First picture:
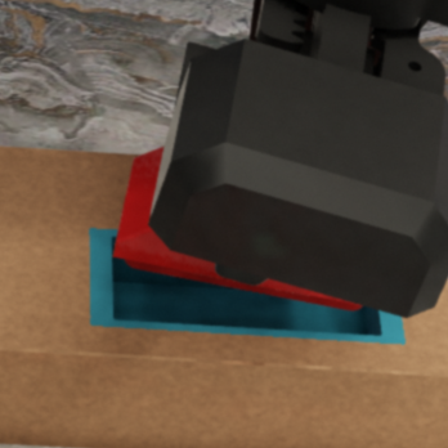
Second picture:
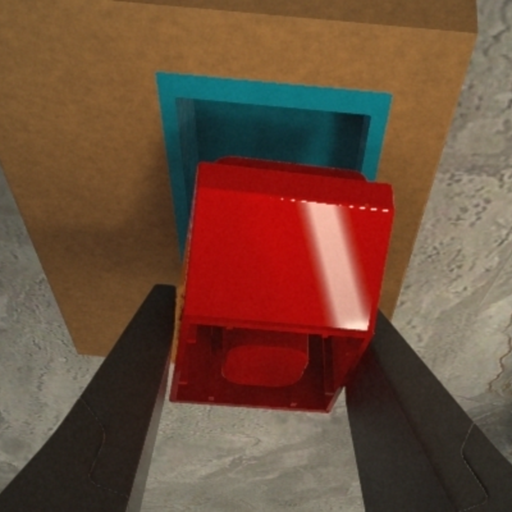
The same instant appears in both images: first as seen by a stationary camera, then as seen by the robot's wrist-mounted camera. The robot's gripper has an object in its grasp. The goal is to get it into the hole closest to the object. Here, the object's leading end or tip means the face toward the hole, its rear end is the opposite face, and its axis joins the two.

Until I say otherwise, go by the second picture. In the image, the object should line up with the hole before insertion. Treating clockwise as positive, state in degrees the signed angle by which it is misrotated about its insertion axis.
+8.6°

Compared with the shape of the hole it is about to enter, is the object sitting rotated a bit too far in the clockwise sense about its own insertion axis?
Yes

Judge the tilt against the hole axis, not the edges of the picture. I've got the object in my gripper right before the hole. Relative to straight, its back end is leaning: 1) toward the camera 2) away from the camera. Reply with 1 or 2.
1

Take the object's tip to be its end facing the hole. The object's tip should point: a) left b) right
b

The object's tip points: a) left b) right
a

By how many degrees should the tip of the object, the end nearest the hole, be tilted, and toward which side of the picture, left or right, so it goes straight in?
5.7° to the right
